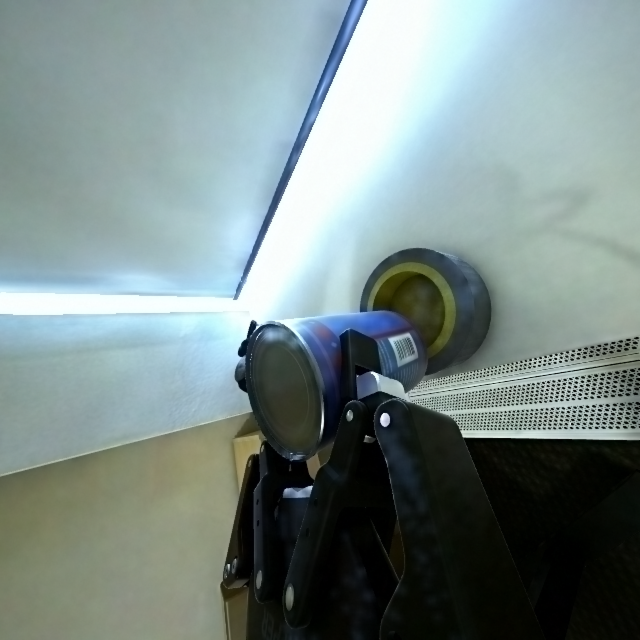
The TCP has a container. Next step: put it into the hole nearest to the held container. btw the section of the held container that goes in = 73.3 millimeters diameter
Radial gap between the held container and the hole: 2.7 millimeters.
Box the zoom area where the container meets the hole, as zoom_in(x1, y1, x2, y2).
zoom_in(210, 210, 500, 500)
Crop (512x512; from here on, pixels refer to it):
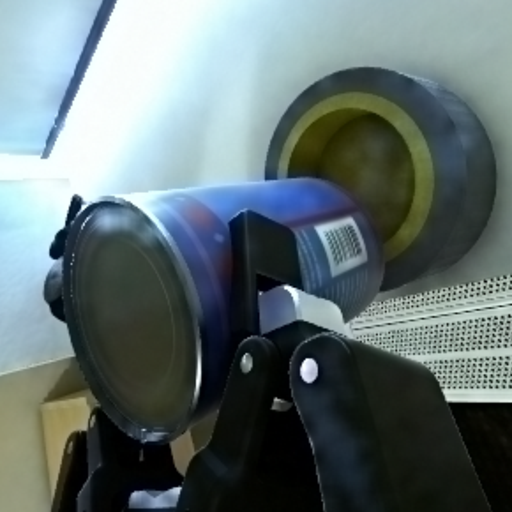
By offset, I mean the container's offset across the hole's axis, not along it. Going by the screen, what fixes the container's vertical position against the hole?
Bring it higher
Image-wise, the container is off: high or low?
Low
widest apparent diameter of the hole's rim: 146 px
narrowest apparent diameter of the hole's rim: 128 px
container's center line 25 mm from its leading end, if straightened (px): (274, 256)
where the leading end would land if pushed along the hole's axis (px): (344, 244)
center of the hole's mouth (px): (341, 181)
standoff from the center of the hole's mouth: 28.3 mm
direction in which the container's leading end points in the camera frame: [0.72, -0.08, 0.69]
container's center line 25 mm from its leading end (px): (281, 259)
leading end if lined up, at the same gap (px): (306, 182)
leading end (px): (309, 250)
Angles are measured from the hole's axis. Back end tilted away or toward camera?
toward
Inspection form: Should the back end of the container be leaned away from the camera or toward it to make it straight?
The back end should be leaned 9° away from the camera.
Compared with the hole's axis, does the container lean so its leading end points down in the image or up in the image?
up
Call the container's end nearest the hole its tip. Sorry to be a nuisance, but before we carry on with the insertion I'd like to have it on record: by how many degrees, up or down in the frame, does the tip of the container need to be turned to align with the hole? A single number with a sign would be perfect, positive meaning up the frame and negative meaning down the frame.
-4°
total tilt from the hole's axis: 10°
